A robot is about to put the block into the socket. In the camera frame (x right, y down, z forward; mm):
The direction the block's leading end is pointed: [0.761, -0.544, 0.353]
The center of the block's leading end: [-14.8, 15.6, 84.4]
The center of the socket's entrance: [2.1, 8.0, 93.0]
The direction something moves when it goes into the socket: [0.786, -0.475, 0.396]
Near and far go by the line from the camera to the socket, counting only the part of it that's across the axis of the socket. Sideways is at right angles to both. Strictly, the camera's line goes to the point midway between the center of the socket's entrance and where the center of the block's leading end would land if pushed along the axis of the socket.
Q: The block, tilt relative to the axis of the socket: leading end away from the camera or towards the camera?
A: towards

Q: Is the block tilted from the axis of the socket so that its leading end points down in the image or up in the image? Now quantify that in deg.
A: up, 4°

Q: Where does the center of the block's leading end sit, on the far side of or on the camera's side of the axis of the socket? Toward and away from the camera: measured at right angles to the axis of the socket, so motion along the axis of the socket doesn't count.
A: camera's side

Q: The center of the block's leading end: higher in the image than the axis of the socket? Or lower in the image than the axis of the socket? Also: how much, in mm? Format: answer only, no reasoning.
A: higher, 2 mm
